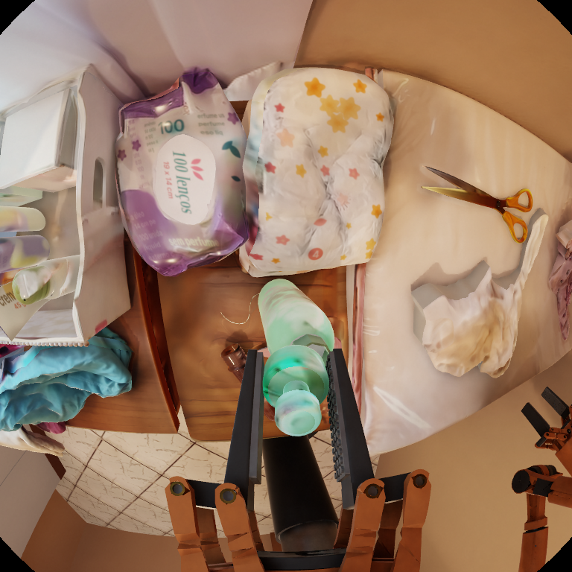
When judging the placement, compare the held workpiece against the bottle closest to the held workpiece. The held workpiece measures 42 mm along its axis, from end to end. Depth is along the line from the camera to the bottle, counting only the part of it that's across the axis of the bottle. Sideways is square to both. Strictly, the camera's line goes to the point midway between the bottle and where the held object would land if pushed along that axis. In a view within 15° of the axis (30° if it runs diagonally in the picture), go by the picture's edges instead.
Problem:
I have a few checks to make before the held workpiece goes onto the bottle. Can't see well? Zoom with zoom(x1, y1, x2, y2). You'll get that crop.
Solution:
zoom(220, 310, 380, 470)
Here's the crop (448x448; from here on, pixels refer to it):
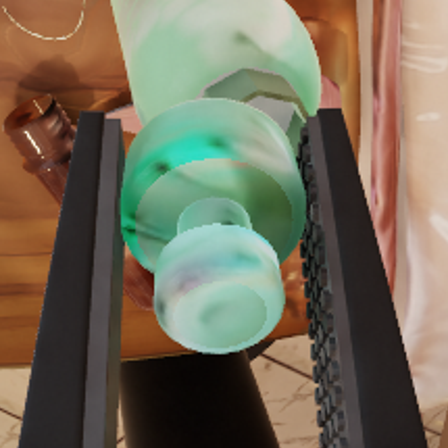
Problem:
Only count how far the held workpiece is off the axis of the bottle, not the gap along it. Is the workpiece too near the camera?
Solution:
Yes
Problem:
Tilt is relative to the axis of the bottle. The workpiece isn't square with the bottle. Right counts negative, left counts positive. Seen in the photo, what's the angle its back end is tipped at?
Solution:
9°
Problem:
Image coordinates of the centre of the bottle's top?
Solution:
(261, 143)
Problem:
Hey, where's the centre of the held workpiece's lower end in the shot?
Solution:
(210, 173)
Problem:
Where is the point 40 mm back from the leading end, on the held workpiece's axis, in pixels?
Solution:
(219, 307)
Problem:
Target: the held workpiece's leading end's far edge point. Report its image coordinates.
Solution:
(241, 235)
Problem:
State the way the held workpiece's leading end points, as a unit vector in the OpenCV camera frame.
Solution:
[-0.01, -0.21, 0.98]
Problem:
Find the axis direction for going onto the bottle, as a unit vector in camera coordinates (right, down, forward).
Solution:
[-0.16, -0.19, 0.97]
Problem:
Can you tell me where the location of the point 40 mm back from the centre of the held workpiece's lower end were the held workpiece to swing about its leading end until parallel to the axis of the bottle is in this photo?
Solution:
(261, 300)
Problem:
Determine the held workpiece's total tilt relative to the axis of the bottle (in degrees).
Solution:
9°
